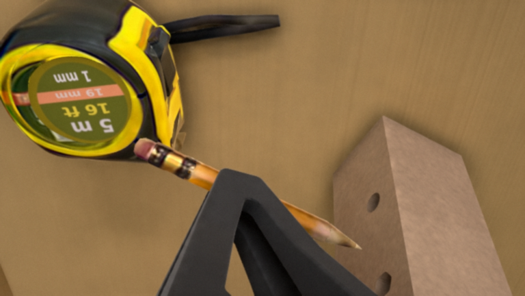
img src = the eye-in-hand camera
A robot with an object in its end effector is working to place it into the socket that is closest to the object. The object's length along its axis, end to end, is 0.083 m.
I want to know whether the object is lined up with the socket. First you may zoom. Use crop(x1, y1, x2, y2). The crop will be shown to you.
crop(270, 156, 410, 296)
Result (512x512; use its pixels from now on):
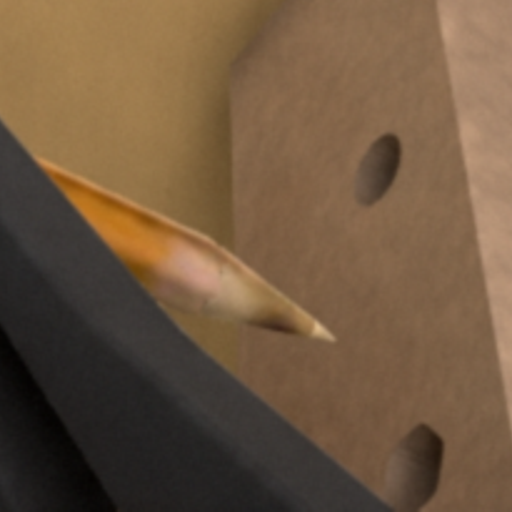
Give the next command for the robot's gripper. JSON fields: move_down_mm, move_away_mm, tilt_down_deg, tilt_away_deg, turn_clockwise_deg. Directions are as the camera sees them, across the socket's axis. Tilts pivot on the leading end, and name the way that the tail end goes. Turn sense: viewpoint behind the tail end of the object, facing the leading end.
{"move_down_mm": 8.3, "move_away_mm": -3.6, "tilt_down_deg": 2, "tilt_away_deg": -2, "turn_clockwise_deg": 0}
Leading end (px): (338, 341)
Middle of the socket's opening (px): (412, 472)
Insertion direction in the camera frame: [0.89, 0.41, 0.21]
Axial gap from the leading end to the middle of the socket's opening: 10 mm
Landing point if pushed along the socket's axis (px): (424, 379)
